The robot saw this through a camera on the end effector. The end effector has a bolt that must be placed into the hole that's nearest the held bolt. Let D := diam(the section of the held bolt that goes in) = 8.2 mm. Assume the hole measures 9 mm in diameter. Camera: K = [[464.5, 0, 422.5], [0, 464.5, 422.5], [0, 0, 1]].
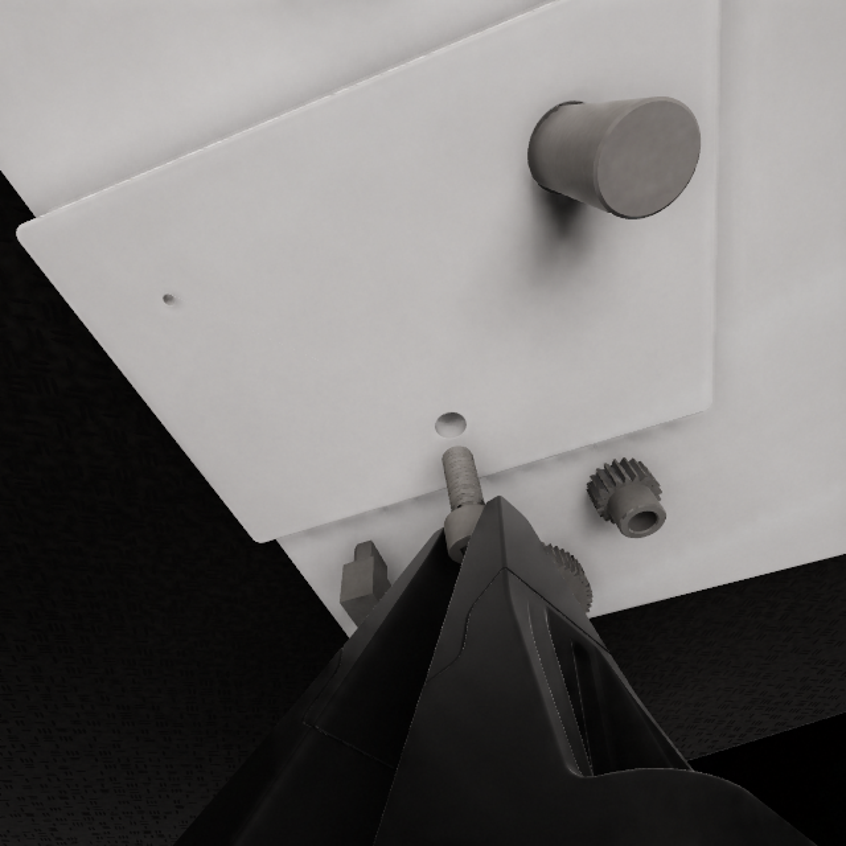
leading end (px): [457, 456]
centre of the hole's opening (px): [450, 425]
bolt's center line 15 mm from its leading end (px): [466, 502]
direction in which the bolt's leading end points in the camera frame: [-0.10, -0.67, 0.73]
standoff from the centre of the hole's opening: 14.9 mm
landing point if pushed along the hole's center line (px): [450, 426]
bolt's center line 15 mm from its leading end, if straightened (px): [465, 494]
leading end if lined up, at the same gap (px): [457, 456]

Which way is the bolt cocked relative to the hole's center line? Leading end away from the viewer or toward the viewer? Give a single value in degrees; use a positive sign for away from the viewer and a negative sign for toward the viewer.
-10

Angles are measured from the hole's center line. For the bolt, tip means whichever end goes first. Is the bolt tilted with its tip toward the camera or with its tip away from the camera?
It's tilted 10° with its tip toward the camera.

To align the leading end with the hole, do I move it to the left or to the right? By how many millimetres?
0.0 mm

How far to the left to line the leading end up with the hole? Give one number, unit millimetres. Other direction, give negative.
0.0

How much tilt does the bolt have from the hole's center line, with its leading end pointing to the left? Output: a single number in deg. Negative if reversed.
0

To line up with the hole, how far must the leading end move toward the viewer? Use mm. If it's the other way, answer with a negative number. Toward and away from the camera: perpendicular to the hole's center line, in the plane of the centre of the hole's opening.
0.0
